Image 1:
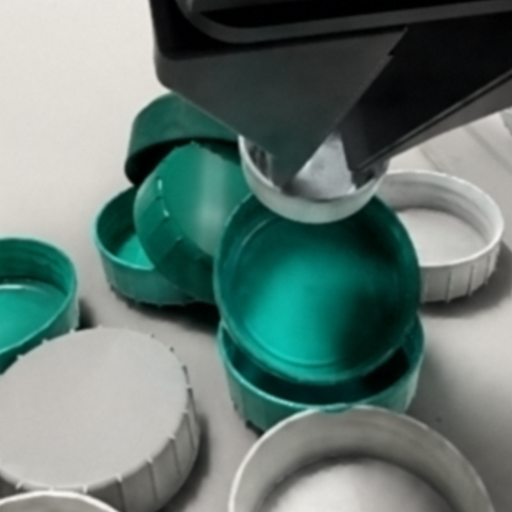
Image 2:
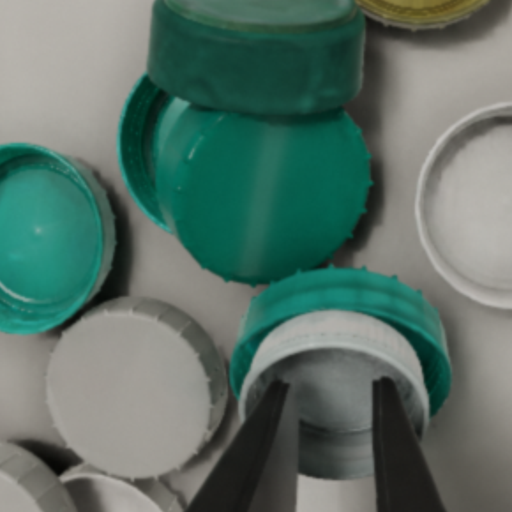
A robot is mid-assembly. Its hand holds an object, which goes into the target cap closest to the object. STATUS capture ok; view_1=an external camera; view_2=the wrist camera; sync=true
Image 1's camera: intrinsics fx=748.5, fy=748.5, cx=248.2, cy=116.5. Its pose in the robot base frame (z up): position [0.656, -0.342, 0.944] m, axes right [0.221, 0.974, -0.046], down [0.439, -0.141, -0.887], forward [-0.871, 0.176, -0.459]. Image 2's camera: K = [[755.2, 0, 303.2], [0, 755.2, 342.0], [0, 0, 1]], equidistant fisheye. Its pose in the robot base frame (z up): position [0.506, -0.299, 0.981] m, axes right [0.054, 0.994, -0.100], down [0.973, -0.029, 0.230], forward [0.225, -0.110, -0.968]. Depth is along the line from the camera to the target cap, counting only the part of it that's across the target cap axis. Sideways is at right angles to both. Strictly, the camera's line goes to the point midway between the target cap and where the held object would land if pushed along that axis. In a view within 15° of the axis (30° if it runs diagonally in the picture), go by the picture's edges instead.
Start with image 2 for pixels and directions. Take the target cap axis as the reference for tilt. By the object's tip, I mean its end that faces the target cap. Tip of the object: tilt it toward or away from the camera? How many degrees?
Toward, 11°

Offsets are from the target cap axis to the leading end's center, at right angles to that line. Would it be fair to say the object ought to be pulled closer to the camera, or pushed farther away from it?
pushed

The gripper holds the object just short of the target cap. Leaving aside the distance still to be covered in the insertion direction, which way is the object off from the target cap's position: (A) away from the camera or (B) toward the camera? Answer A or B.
B

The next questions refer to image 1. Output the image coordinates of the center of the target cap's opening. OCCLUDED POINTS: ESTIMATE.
(318, 271)

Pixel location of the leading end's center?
(310, 166)

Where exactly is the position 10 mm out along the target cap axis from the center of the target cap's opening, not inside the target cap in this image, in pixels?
(326, 256)

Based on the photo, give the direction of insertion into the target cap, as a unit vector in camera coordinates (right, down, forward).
[-0.08, 0.45, 0.89]

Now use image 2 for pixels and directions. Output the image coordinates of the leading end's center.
(337, 372)

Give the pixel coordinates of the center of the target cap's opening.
(339, 385)

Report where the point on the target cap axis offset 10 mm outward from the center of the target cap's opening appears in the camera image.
(337, 431)

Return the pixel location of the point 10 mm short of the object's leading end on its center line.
(333, 418)

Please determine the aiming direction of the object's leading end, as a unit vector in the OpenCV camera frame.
[0.09, -0.63, 0.77]

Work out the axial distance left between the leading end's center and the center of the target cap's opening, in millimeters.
10.7 mm

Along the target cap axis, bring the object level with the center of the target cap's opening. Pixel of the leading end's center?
(339, 321)

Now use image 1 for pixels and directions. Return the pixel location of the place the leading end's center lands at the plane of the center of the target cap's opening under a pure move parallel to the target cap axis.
(302, 186)

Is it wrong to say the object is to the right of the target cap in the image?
Yes

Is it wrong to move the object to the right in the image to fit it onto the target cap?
No
